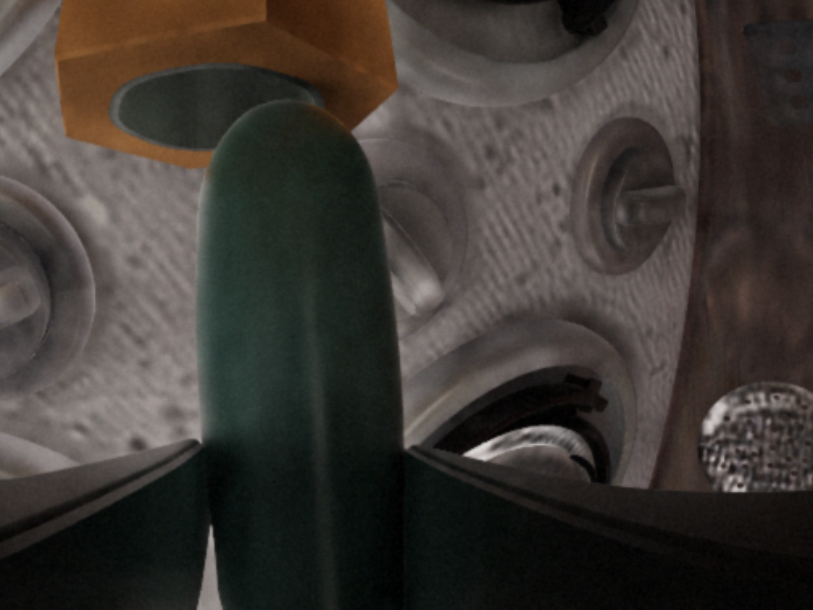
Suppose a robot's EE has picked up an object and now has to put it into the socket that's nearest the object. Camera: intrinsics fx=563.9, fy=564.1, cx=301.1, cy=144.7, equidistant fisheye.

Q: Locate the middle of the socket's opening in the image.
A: [216, 115]

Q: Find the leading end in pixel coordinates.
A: [283, 107]

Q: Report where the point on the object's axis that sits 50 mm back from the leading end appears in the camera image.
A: [308, 496]

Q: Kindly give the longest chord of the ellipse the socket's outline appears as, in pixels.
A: 197 px

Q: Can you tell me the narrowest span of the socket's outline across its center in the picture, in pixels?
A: 80 px

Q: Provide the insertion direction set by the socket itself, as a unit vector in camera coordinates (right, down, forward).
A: [-0.06, -0.94, 0.34]

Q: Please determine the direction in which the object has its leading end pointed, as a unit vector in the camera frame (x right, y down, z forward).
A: [-0.06, -0.91, 0.40]

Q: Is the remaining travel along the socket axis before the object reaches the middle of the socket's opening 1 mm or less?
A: yes

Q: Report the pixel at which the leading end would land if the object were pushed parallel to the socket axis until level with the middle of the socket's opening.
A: [283, 102]

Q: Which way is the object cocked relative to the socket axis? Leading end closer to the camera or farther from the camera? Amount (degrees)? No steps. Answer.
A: farther, 3.9 degrees

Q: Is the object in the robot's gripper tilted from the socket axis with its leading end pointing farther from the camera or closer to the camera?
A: farther

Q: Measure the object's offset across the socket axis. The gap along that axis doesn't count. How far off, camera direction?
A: 3.7 mm too close to the camera.

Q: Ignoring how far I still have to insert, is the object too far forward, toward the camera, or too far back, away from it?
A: It's too far forward.

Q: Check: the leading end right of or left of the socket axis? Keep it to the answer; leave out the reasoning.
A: right

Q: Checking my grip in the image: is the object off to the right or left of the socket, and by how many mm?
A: Right, 9.3 mm
